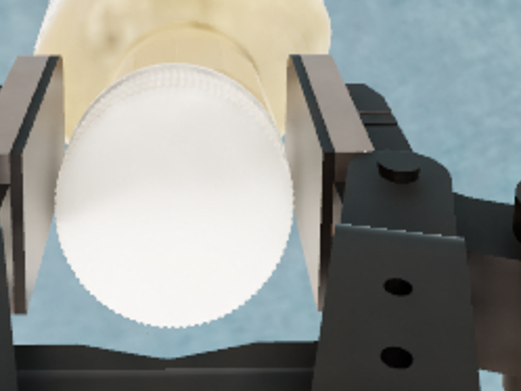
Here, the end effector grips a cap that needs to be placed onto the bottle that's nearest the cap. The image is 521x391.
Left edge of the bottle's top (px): (100, 159)
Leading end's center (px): (175, 175)
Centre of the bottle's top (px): (190, 149)
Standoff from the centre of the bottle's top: 9.4 mm
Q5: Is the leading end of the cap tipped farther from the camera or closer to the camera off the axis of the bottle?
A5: Farther
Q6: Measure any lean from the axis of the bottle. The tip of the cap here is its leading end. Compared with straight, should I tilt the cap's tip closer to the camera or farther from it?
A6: Closer to the camera.
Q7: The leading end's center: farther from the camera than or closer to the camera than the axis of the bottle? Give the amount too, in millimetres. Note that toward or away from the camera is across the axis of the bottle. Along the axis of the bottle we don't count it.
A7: Closer, 0.2 mm
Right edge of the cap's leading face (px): (286, 164)
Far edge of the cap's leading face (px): (184, 291)
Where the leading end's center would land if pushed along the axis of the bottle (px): (173, 150)
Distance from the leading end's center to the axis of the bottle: 3.1 mm
